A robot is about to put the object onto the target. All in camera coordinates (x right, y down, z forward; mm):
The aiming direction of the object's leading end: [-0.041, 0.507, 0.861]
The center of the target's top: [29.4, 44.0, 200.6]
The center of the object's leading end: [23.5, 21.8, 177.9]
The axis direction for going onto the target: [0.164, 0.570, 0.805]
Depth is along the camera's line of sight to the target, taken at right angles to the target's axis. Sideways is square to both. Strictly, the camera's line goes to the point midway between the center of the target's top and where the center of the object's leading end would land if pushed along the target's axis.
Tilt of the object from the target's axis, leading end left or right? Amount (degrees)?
12° left

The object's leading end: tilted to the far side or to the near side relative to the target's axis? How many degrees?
5° to the far side

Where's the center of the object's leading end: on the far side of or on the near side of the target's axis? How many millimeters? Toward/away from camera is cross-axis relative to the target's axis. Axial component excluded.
4.9 mm to the far side

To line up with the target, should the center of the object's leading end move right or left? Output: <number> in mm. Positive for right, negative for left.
0.6
